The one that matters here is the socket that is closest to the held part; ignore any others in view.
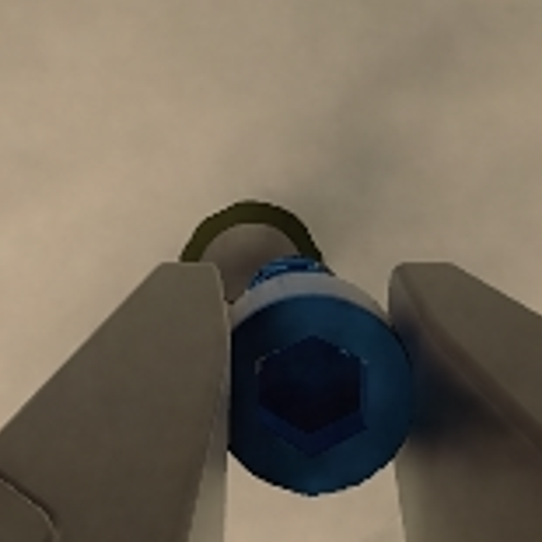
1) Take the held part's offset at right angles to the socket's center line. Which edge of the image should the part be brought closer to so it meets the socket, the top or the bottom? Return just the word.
top
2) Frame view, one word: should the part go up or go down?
up
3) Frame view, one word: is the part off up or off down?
down
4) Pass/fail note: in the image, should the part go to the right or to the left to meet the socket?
To the left
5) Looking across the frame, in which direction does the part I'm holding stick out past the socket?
To the right.
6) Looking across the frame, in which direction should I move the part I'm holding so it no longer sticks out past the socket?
To the left.
